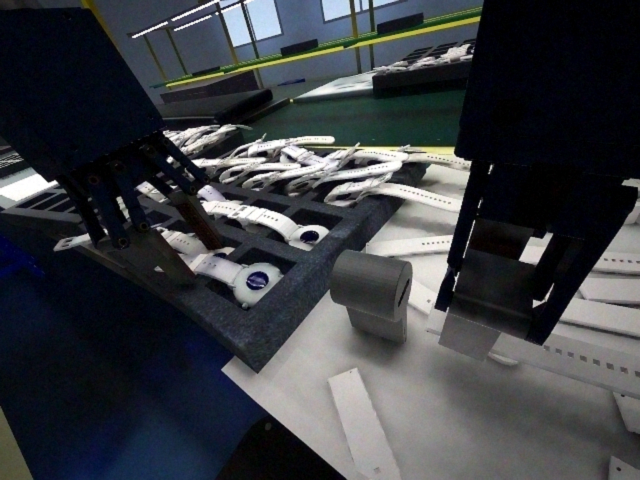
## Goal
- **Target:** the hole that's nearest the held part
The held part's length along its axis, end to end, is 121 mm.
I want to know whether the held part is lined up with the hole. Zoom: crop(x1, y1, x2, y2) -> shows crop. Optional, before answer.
crop(340, 150, 640, 450)
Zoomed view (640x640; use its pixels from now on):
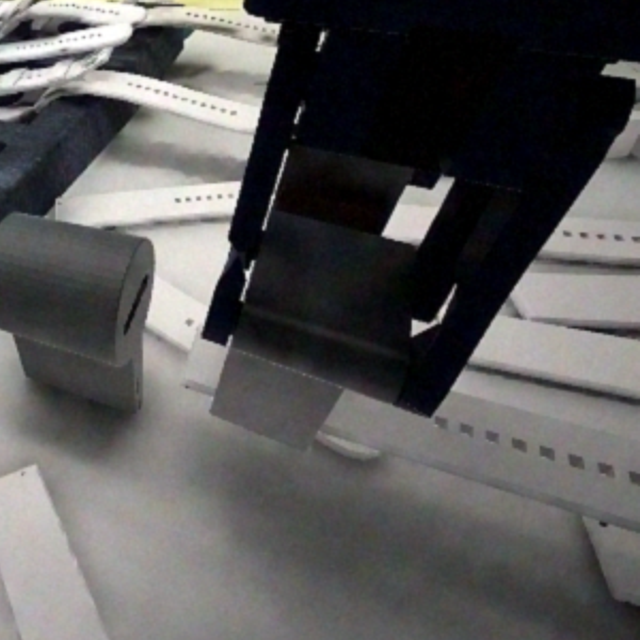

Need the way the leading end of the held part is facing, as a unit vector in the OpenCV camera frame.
[-0.84, -0.17, 0.52]

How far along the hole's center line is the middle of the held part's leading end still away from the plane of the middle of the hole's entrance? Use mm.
15.8 mm

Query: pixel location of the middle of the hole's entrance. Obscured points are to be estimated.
x=136, y=302

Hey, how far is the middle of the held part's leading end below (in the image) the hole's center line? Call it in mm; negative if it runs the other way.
9.7

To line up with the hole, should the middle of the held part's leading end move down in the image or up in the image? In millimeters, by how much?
9.7 mm up

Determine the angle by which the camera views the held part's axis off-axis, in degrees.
82

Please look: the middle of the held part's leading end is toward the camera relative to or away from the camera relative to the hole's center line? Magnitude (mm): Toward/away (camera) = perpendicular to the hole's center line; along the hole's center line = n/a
Can't tell exactly from this view: probably between 2.0 mm away and 13.0 mm away. A closer look or another angle would help.

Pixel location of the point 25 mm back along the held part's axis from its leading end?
x=291, y=382

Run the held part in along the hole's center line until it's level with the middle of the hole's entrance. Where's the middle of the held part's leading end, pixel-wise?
x=132, y=336
